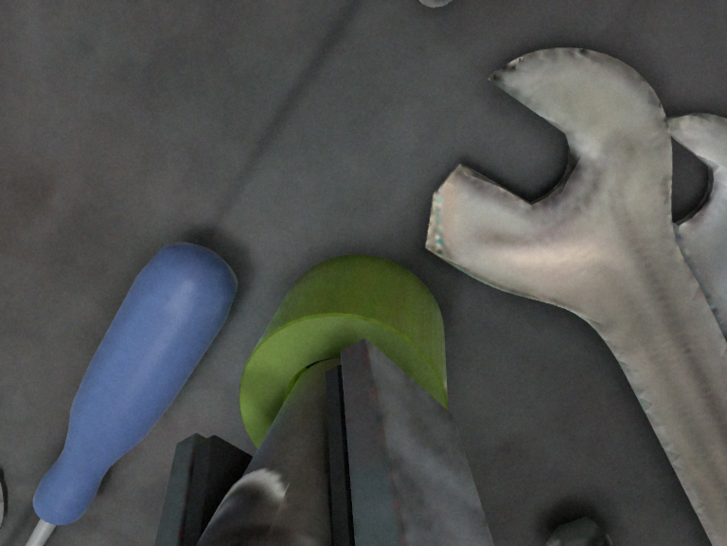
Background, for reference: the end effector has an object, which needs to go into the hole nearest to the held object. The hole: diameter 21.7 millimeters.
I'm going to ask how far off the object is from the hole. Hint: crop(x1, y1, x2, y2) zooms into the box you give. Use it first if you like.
crop(150, 176, 520, 546)
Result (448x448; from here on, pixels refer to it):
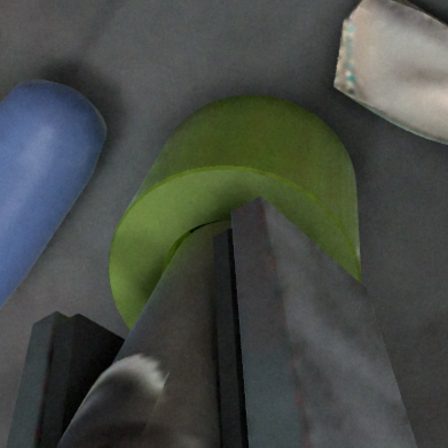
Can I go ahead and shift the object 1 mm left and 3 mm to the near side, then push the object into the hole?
Not yet. That move goes the wrong way. Tilt the object's back end 5° right, pivoting on its leading end. Shift the object 1 mm left and 3 mm to the far side. Then push it straight in.
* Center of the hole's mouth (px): x=231, y=284
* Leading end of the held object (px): x=239, y=284
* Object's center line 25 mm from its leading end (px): x=192, y=406
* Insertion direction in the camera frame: [0.11, -0.35, 0.93]
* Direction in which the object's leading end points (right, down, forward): [0.18, -0.32, 0.93]
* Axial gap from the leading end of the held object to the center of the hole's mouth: 4 mm
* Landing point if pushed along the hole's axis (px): x=242, y=269
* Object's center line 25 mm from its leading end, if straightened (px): x=209, y=413
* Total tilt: 5°
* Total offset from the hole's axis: 3 mm
